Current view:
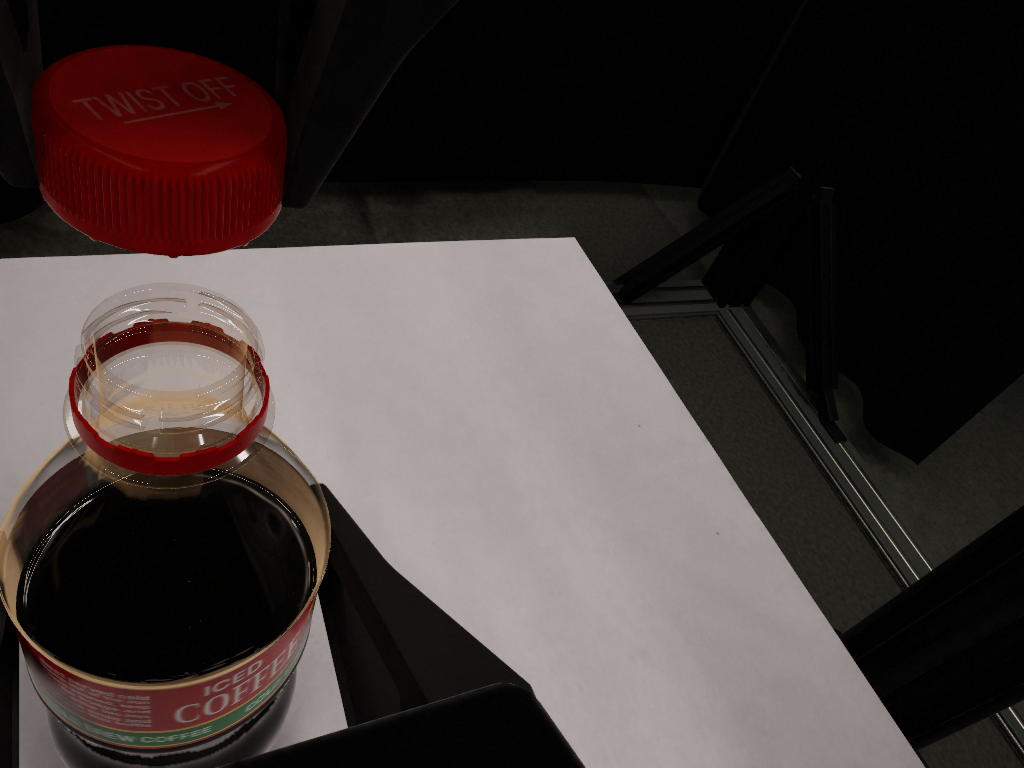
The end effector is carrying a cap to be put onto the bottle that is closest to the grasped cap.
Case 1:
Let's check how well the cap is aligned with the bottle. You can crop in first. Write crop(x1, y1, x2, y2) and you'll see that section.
crop(0, 10, 420, 430)
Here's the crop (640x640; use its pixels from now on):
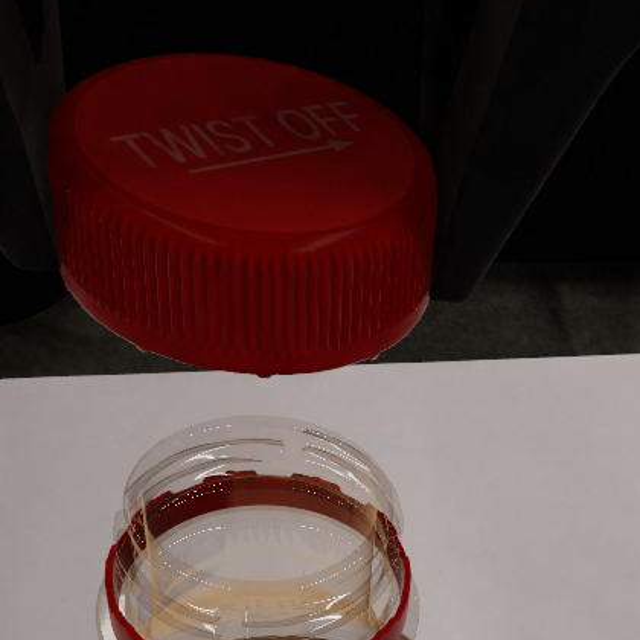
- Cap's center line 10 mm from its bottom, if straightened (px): (252, 166)
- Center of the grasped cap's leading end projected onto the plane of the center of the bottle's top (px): (258, 465)
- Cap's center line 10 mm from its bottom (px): (253, 166)
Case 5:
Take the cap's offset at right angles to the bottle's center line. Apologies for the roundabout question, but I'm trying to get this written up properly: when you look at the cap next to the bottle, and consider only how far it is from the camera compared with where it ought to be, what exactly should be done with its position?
Move it closer to the camera
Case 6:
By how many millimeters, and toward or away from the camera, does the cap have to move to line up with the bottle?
4 mm toward the camera.
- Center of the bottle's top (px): (263, 496)
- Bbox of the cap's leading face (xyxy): [58, 169, 428, 380]
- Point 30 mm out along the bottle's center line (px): (259, 246)
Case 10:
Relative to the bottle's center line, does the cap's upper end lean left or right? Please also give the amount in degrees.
1° right
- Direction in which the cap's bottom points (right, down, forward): [-0.30, 0.65, 0.70]
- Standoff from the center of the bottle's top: 25 mm
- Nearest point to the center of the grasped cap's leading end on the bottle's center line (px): (260, 298)
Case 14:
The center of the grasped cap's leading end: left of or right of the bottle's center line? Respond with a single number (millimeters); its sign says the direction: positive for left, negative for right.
0
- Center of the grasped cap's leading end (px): (254, 267)
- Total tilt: 1°
